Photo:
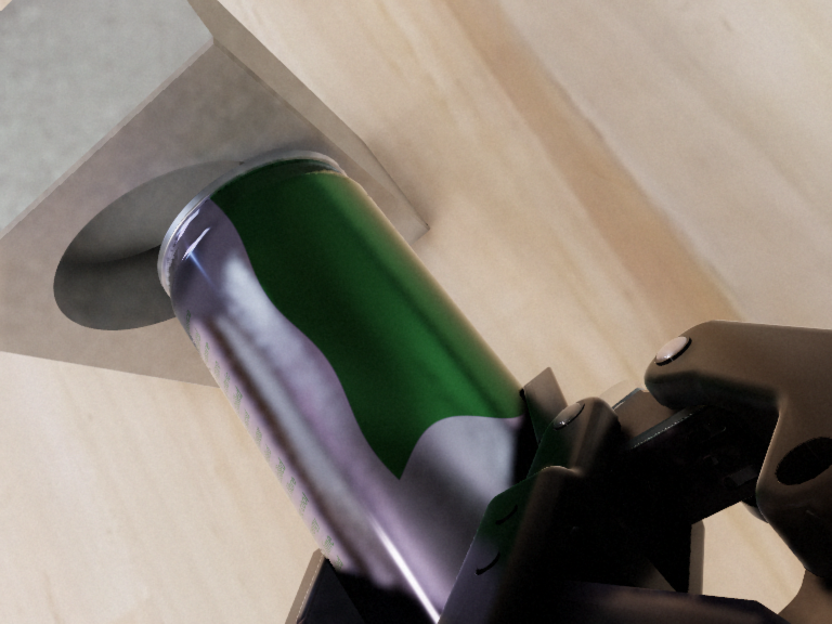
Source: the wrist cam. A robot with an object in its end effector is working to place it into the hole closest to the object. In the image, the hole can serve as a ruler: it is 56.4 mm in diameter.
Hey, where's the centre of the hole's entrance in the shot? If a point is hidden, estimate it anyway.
[177, 251]
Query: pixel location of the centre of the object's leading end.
[257, 232]
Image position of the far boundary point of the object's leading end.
[283, 279]
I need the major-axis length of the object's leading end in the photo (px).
213 px
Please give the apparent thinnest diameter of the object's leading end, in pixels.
122 px
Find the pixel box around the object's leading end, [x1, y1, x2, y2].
[157, 149, 347, 305]
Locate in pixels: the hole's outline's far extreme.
[213, 297]
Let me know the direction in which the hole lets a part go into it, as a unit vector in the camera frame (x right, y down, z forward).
[-0.56, -0.76, 0.33]
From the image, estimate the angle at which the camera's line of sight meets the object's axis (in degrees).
56.0 deg
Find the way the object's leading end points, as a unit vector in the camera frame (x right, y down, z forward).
[-0.56, -0.72, 0.40]
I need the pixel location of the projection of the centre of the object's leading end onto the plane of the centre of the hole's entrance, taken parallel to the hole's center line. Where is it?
[252, 224]
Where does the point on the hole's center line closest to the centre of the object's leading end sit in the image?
[183, 259]
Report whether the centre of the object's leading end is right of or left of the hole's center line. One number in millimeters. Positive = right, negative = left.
+18
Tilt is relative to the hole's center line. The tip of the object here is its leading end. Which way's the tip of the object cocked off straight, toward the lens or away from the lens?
Away
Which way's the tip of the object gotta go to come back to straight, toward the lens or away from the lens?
Toward
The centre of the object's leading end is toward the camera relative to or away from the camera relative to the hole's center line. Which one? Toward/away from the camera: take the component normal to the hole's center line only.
away
